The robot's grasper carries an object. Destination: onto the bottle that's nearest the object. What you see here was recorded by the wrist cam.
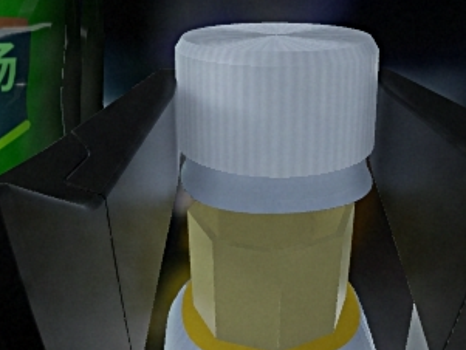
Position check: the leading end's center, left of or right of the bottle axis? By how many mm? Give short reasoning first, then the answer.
Leading end at (275, 171), bottle at (272, 207)
Gap along the axis ≈ 5.0 mm
Pushed straight on, it lands at (274, 194)
Its miss has a component of 2.6 px right
Scale that way ≈ 5.26 px/mm
Offset = 2.6 / 5.26 = 0.5 mm
=> 0.5 mm right
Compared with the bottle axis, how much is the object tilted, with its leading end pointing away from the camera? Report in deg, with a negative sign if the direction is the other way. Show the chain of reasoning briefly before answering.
Leading end at (275, 171)
20 mm back along its center line: (276, 69)
If it were straight, that would be at (276, 71)
The difference has a component of 2.2 px farther from the camera
At about 1.54 px/mm, that's 2.2 / 1.54 = 1.4 mm
Its top leans asin(1.4 / 20) = 4° that way, so its leading end points closer to the camera
=> -4
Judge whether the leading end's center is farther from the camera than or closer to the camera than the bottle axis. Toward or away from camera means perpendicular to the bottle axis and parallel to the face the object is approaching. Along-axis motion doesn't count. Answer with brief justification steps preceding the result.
Leading end at (275, 171), bottle at (272, 207)
Gap along the axis ≈ 5.0 mm
Pushed straight on, it lands at (274, 194)
Its miss has a component of 13.6 px farther from the camera
Scale that way ≈ 2.54 px/mm
Offset = 13.6 / 2.54 = 5.4 mm
=> farther
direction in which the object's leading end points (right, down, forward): [0.01, 0.99, 0.14]
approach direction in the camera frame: [0.02, 0.98, 0.21]
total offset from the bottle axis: 5.4 mm
